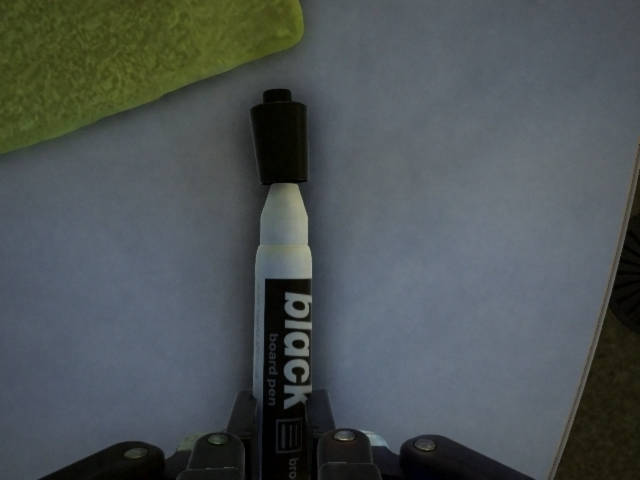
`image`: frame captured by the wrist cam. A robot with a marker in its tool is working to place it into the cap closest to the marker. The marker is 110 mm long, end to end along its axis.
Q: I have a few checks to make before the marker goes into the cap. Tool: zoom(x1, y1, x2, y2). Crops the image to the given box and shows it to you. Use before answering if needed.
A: zoom(180, 120, 390, 330)
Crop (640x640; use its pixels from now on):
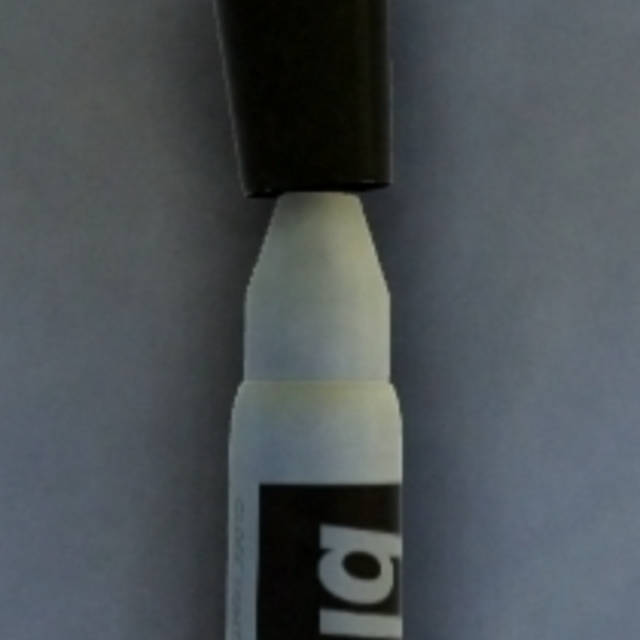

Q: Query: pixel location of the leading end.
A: (319, 197)

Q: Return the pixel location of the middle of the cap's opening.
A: (318, 188)

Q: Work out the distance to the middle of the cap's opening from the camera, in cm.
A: 17.3 cm

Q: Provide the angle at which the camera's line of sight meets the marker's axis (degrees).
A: 82.0

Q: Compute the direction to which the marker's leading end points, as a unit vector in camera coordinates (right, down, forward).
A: [0.01, -1.00, 0.04]

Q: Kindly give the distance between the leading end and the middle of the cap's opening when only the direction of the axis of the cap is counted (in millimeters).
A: 1.1

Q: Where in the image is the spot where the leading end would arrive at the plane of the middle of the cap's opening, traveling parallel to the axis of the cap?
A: (318, 186)

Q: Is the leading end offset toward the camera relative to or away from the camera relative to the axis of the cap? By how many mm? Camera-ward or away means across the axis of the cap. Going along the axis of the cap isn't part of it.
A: Unclear from this view: somewhere between 5.0 mm toward and 11.0 mm away. I'd look again from closer, or from another side.

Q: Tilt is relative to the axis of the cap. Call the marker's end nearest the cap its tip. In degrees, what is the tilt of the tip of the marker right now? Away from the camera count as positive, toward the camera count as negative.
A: +3.7°

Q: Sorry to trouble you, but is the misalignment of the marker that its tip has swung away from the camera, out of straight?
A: Yes

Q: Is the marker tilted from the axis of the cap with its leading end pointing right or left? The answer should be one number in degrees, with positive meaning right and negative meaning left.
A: 5.4

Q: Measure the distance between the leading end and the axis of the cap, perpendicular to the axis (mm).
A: 1.7
